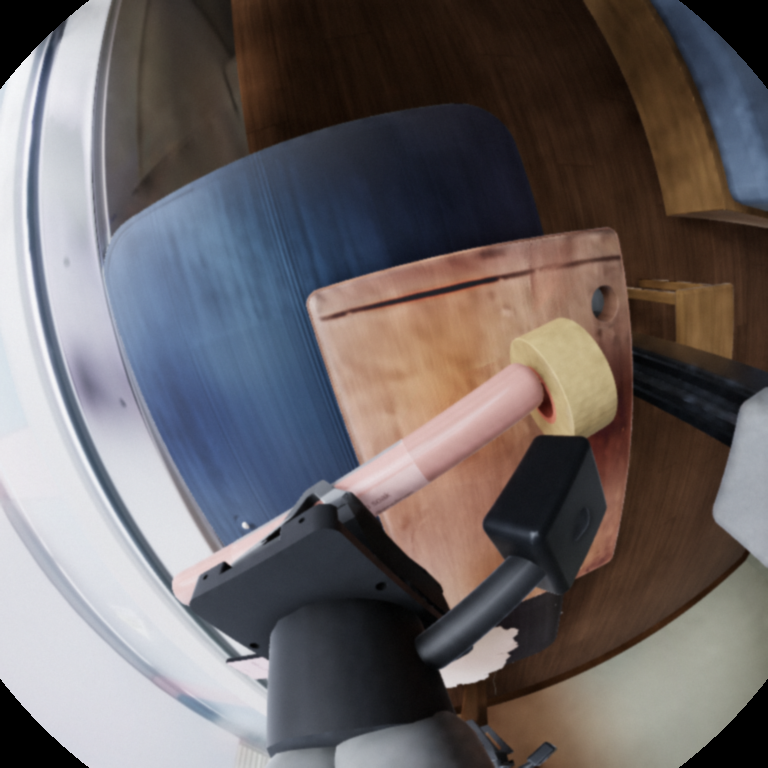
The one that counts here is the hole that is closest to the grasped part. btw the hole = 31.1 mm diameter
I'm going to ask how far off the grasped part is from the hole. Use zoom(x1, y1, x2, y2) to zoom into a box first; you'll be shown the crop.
zoom(370, 220, 630, 480)
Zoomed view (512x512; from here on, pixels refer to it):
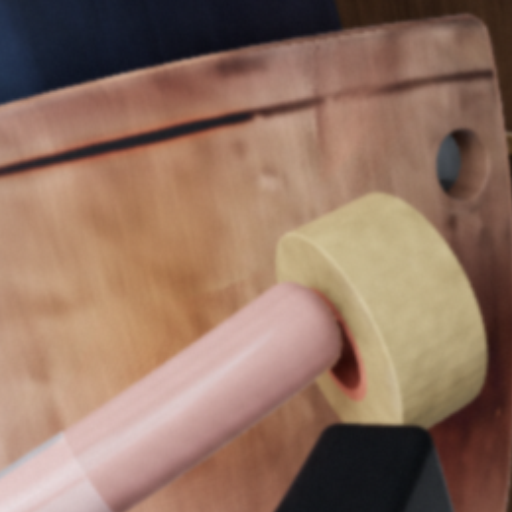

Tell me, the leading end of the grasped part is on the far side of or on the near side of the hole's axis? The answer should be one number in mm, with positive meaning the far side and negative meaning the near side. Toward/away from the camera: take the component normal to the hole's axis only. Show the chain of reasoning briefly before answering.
Leading end at (324, 310), hole at (333, 344)
Gap along the axis ≈ 2.2 mm
Pushed straight in, it lands at (330, 307)
Its miss has a component of 14.4 px to the near side
Scale that way ≈ 1.09 px/mm
Offset = 14.4 / 1.09 = 13.2 mm
Final answer: -13.2

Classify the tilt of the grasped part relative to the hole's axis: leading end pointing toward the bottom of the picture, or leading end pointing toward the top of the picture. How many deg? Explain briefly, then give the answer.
Leading end at (324, 310)
50 mm back along its center line: (186, 410)
If it were straight, that would be at (172, 386)
The difference has a component of 27.9 px toward the bottom of the picture
At about 3.55 px/mm, that's 27.9 / 3.55 = 7.9 mm
Its tail end leans asin(7.9 / 50) = 9° that way, so its leading end points toward the top of the picture
Final answer: 9° up

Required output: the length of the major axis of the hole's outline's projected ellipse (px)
100

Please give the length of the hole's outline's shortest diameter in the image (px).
32

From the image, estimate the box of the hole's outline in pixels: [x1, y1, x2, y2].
[307, 298, 360, 390]

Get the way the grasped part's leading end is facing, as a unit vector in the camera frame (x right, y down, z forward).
[0.82, -0.56, -0.06]
